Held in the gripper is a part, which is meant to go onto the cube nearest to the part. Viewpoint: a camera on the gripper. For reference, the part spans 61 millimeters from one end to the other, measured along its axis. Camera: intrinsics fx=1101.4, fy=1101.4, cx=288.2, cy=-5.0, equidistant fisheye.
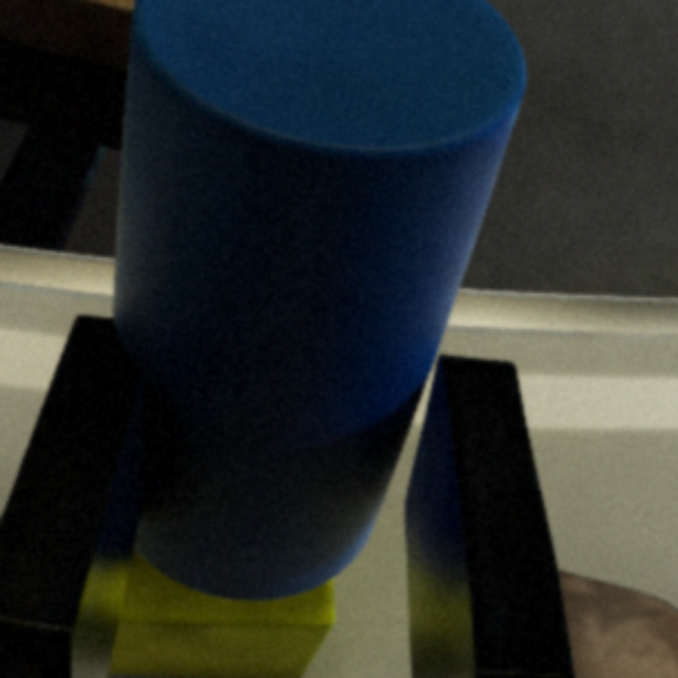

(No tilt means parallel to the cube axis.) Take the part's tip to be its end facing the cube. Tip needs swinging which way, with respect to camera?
Away from the camera.
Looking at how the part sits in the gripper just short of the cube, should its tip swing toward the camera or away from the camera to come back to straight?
Its tip should swing 10° away from the camera.
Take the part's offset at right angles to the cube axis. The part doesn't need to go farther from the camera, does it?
No, it doesn't.
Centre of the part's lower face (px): [243, 485]
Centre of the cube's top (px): [209, 509]
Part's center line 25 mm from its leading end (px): [275, 342]
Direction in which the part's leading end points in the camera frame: [-0.15, 0.85, 0.51]
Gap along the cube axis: 0.0057 m
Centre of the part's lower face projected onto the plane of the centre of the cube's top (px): [239, 504]
